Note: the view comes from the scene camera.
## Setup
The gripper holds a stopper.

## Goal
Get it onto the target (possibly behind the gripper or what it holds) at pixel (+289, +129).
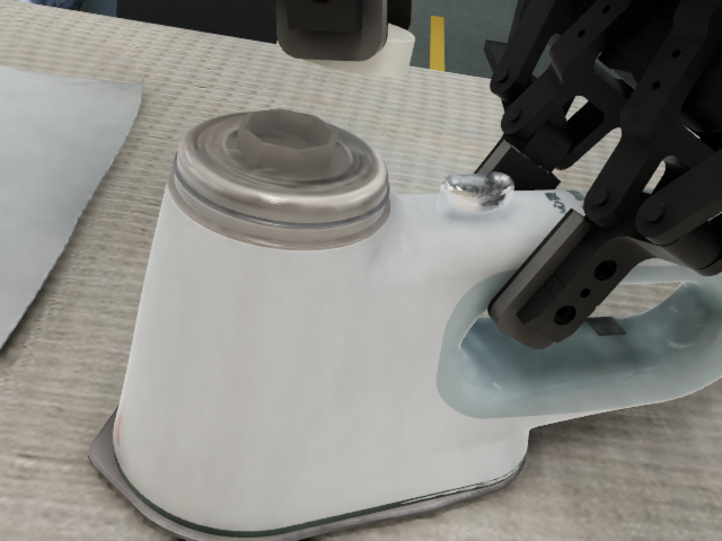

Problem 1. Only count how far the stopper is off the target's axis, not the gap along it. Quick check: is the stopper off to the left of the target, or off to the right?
It's off to the right.
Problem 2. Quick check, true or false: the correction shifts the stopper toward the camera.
False
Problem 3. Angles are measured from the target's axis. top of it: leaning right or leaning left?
right
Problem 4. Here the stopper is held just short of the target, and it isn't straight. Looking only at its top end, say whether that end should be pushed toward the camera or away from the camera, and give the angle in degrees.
Toward the camera, 9°
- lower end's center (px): x=342, y=57
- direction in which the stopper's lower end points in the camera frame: [-0.21, 0.90, 0.37]
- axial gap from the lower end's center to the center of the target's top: 23 mm
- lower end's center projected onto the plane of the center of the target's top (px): x=327, y=147
